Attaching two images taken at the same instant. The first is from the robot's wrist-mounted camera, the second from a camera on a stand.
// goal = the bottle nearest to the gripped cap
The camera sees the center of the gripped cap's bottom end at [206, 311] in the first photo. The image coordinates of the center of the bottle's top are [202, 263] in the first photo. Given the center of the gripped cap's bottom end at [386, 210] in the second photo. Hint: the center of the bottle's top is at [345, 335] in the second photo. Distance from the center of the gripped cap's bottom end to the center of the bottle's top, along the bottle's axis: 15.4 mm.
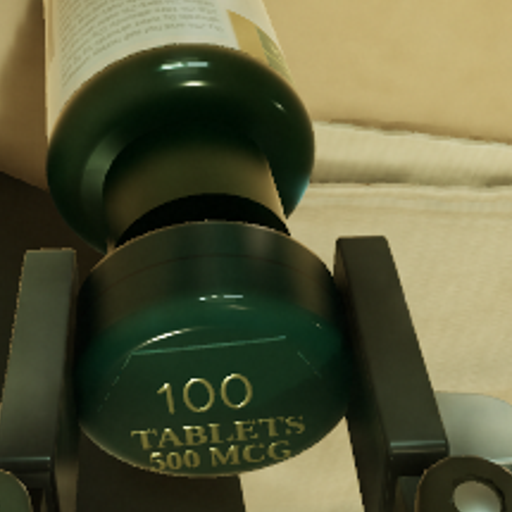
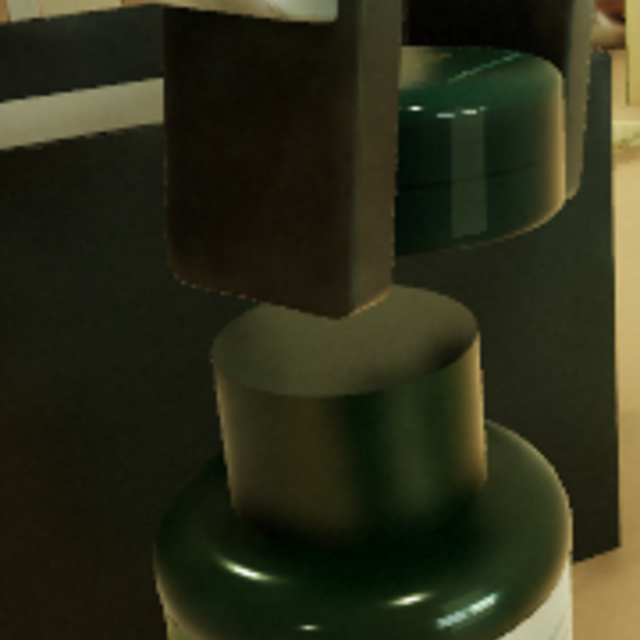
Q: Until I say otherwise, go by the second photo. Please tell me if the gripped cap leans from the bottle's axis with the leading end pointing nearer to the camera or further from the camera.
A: nearer
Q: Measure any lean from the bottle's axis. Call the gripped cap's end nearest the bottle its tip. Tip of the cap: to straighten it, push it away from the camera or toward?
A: Away
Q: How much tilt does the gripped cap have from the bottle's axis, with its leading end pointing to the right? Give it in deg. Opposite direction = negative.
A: -1
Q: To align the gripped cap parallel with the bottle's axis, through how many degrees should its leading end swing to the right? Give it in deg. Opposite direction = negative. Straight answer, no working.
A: +1
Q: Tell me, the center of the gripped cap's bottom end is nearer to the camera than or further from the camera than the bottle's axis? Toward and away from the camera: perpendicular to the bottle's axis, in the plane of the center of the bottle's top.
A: nearer
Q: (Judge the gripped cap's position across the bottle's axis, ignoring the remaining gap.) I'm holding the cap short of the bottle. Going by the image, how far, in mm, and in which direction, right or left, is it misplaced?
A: 6 mm, right
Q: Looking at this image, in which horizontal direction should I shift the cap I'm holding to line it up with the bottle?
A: To the left.
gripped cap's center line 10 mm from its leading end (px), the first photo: [211, 368]
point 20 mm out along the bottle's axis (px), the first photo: [221, 361]
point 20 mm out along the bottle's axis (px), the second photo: [329, 169]
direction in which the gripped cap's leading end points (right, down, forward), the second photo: [0.05, 0.96, 0.27]
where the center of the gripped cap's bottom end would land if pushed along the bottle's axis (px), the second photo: [396, 337]
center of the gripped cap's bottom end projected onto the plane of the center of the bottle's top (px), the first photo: [192, 238]
